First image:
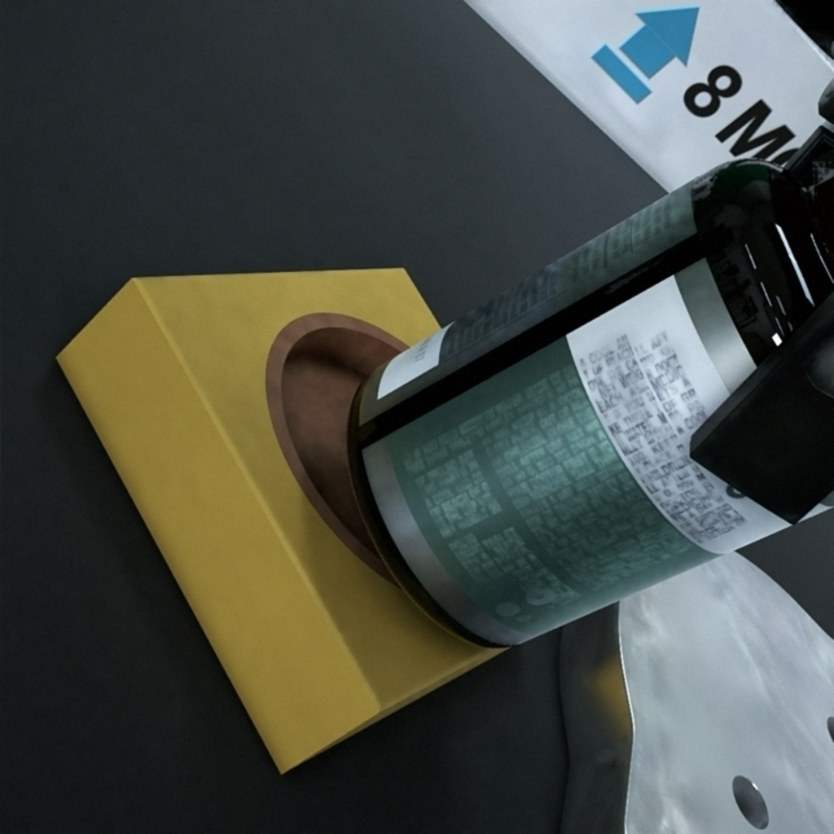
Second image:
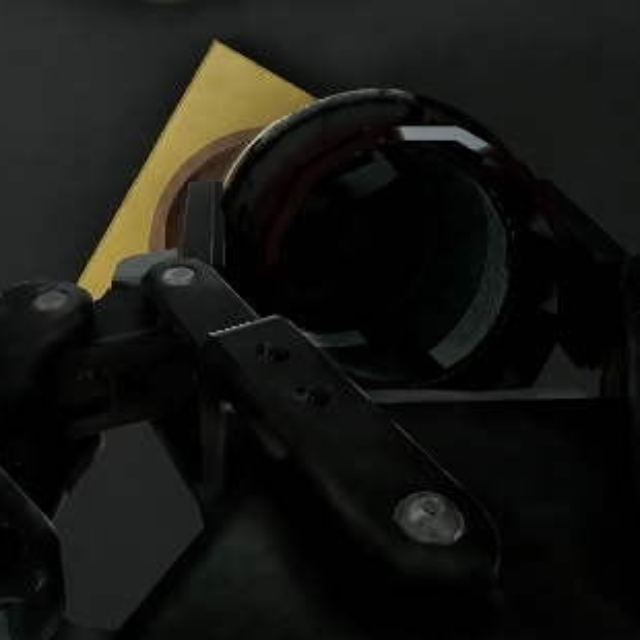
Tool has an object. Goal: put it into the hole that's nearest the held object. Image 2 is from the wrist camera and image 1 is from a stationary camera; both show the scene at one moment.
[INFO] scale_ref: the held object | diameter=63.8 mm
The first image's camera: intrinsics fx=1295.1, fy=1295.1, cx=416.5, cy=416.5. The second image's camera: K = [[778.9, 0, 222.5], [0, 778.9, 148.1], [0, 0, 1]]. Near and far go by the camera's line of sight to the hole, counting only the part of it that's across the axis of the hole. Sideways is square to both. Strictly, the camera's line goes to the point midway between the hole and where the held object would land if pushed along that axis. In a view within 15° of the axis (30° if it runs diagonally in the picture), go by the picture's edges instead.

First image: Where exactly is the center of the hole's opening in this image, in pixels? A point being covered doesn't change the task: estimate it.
(402, 454)
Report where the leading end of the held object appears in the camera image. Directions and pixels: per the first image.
(437, 510)
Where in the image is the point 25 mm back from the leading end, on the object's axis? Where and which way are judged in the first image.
(534, 460)
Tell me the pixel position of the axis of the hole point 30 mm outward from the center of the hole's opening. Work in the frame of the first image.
(500, 378)
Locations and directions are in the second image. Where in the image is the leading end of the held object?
(319, 218)
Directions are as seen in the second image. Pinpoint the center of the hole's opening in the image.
(271, 247)
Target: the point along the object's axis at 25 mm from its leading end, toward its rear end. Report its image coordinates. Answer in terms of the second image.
(332, 226)
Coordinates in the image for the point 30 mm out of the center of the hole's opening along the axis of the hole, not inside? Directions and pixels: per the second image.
(280, 277)
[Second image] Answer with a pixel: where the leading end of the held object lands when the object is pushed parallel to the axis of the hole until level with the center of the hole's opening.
(317, 215)
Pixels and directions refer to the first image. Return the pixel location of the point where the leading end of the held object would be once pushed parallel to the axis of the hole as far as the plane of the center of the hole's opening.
(421, 521)
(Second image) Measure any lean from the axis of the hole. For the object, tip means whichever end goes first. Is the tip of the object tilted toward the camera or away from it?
away
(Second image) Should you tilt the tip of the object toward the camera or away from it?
toward
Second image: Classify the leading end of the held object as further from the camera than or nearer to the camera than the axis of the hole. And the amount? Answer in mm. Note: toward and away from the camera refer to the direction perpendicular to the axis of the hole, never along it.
3.6 mm nearer
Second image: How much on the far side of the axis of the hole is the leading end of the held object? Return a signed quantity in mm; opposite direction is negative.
-3.6
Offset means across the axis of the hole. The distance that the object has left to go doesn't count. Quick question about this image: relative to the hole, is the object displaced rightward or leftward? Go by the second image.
It's displaced rightward.
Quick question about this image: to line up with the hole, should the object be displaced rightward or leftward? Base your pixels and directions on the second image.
It should be displaced leftward.
